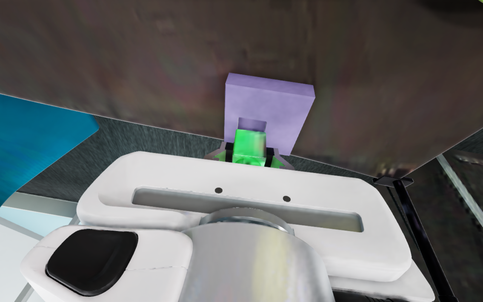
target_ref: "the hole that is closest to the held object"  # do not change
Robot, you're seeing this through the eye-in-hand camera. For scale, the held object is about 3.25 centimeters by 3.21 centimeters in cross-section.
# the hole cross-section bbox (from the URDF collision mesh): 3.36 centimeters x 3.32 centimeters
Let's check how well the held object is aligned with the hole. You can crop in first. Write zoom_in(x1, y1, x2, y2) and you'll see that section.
zoom_in(210, 100, 310, 200)
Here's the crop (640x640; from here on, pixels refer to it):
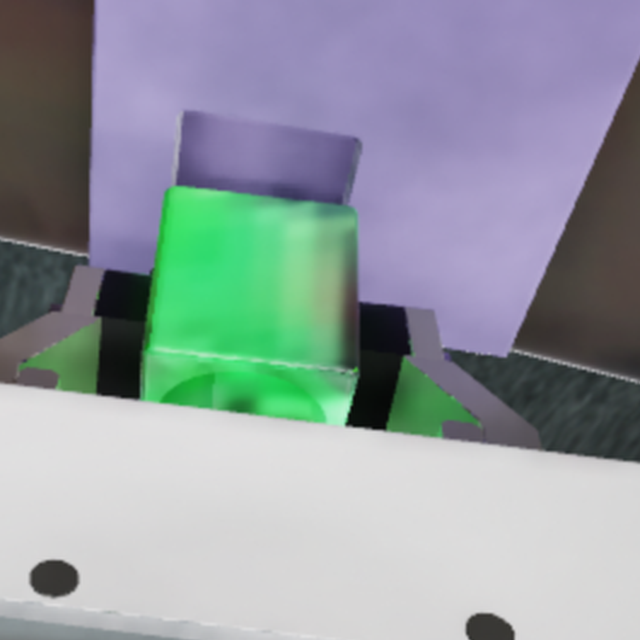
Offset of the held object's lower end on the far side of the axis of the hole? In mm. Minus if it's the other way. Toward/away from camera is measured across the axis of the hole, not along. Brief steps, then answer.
Leading end at (252, 257), hole at (259, 191)
Gap along the axis ≈ 20.1 mm
Pushed straight in, it lands at (264, 178)
Its miss has a component of 13.9 px nearer to the camera
Scale that way ≈ 3.96 px/mm
Offset = 13.9 / 3.96 = 3.5 mm
Final answer: -3.5
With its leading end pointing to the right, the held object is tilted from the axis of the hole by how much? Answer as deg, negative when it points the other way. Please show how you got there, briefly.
Leading end at (252, 257)
30 mm back along its center line: (243, 398)
If it were straight, that would be at (232, 395)
The difference has a component of 11.0 px to the right
At about 6.35 px/mm, that's 11.0 / 6.35 = 1.7 mm
Its rear end leans asin(1.7 / 30) = 3° that way, so its leading end points to the left
Final answer: -3
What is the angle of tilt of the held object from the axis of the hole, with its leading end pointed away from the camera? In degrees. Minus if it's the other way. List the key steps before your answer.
If it were straight, the held object would be seen about 47° from end-on
It's seen about 48° from end-on
Its rear end leans 48 - 47 = 1° further from the camera, so its leading end points nearer to the camera
Final answer: -1
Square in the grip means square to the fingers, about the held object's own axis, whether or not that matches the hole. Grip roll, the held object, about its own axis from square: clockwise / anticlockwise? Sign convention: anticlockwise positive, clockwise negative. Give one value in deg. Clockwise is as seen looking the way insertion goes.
1
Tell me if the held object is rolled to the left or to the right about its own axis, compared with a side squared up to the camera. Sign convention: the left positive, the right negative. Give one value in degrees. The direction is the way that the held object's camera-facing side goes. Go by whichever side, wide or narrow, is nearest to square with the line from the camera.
-3
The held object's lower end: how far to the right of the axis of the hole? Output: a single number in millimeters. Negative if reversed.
0.5
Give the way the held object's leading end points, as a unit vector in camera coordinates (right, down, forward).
[0.08, -0.78, 0.62]
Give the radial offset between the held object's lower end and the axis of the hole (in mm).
3.5 mm
